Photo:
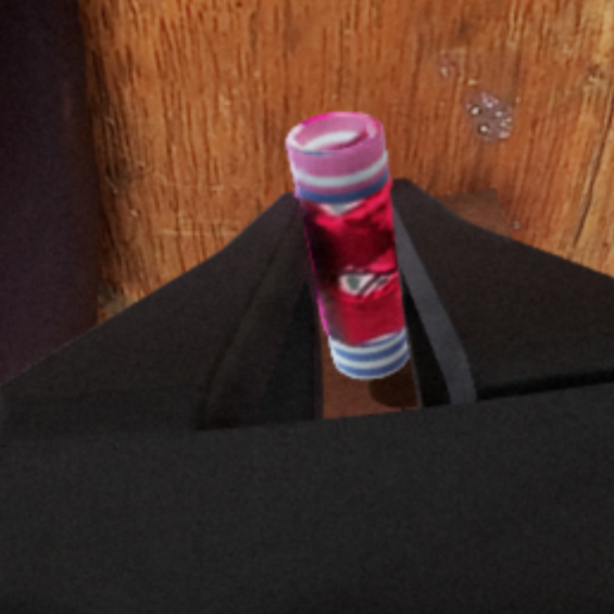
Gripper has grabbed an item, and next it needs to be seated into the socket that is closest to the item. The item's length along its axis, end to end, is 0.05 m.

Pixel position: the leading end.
(371, 355)
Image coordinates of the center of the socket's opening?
(410, 382)
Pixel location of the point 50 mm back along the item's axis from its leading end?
(333, 131)
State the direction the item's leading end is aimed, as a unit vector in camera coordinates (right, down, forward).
[0.12, 0.70, 0.70]
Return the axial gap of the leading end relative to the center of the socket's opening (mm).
9 mm
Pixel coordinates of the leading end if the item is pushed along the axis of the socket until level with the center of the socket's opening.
(378, 390)
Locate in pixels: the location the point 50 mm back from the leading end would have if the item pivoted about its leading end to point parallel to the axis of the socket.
(326, 95)
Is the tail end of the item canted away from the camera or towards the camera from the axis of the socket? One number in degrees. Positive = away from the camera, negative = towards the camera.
-10.7
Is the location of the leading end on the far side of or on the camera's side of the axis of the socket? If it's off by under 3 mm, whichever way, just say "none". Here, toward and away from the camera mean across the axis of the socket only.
none
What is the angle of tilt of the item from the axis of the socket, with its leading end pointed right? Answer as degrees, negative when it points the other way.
-0.5
